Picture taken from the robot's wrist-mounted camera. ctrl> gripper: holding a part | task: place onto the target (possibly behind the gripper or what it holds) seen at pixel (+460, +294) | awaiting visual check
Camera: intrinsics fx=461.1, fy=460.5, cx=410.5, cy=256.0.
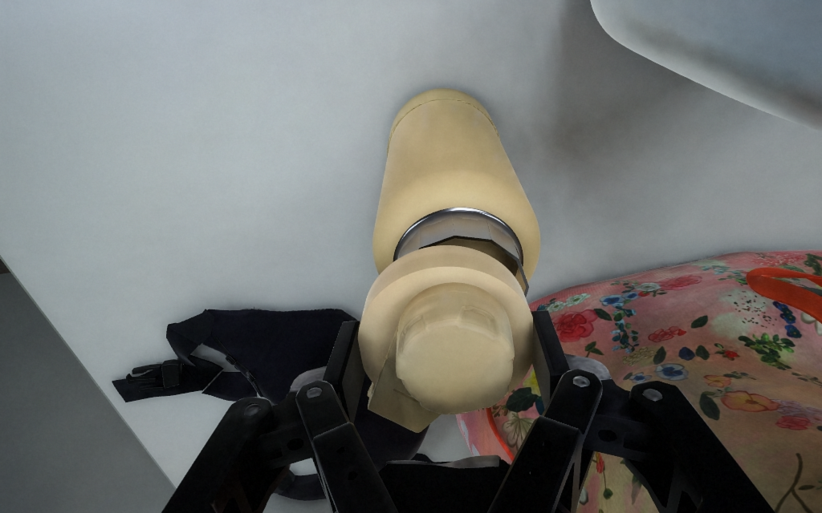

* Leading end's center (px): [444, 319]
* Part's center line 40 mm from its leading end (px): [448, 382]
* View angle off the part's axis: 33°
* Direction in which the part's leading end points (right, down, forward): [0.04, -0.42, 0.91]
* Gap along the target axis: 22 mm
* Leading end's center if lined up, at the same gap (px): [464, 324]
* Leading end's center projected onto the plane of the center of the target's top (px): [442, 289]
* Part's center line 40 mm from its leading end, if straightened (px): [449, 391]
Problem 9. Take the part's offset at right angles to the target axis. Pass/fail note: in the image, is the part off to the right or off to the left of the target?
Off to the left
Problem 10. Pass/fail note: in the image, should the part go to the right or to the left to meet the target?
To the right
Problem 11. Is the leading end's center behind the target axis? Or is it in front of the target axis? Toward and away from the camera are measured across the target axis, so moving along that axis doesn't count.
In front
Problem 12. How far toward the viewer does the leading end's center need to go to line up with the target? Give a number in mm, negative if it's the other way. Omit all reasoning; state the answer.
-4
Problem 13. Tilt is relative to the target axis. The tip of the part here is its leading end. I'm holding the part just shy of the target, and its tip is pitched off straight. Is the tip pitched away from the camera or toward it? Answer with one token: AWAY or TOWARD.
AWAY
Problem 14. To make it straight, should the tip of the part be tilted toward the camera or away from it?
The tip should be tilted 6° toward the camera.
